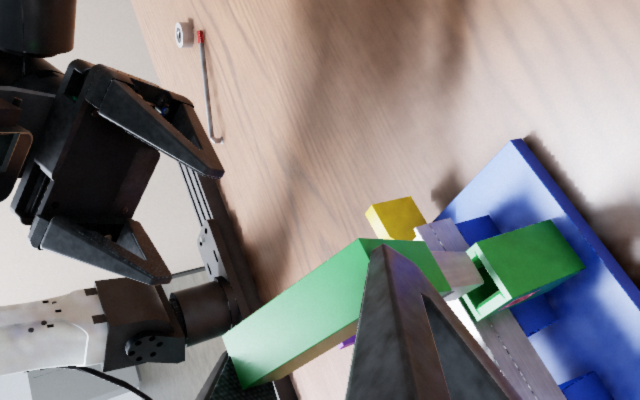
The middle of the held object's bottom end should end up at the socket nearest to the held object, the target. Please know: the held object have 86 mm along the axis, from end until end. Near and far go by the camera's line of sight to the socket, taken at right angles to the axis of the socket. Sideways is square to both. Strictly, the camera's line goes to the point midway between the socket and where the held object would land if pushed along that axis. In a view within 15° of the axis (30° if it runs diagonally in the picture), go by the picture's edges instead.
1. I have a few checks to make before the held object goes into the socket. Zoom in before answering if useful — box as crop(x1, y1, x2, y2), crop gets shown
crop(380, 150, 580, 350)
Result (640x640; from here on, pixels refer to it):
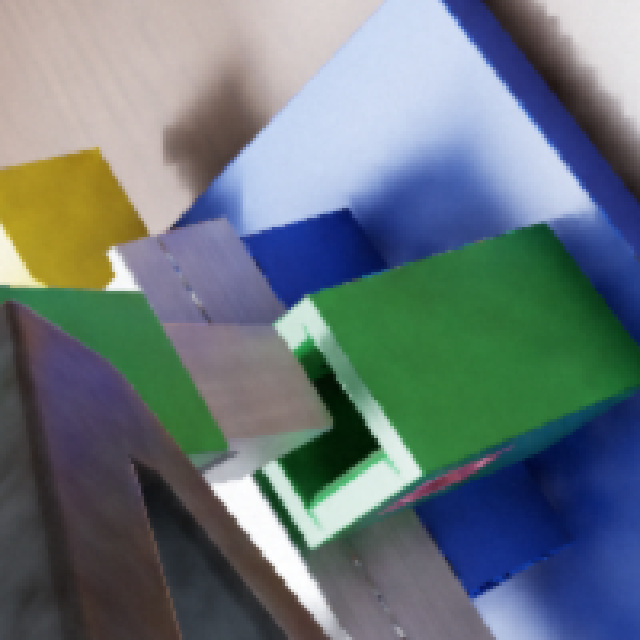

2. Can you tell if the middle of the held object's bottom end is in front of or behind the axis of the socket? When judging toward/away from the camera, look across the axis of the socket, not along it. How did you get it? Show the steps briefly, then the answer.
Leading end at [273, 401], socket at [309, 424]
Gap along the axis ≈ 8.7 mm
Pushed straight in, it lands at [321, 384]
Its miss has a component of 27.1 px toward the viewer
Scale that way ≈ 5.64 px/mm
Offset = 27.1 / 5.64 = 4.8 mm
Final answer: in front

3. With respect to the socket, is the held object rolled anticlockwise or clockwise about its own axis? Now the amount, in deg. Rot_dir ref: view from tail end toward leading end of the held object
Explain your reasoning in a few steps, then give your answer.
Across its leading end, its midline runs from [250, 360] to [298, 443]
Matched to the socket, that would run from [248, 361] to [299, 442]
So it's rolled about 2° clockwise
Final answer: 2° clockwise

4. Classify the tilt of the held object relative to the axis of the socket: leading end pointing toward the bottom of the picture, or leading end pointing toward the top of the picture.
down

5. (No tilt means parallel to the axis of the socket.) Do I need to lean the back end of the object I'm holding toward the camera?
No.

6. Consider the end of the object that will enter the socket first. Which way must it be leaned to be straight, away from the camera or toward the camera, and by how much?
Toward the camera, 26°

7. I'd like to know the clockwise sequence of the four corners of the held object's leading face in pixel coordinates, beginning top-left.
[213, 383], [288, 337], [337, 420], [259, 464]

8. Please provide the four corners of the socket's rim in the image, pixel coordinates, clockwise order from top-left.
[241, 398], [310, 340], [383, 453], [307, 506]

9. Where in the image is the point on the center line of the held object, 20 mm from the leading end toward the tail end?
[210, 407]

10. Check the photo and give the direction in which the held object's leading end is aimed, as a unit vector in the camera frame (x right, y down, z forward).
[0.60, 0.09, 0.80]

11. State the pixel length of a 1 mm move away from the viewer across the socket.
5.5
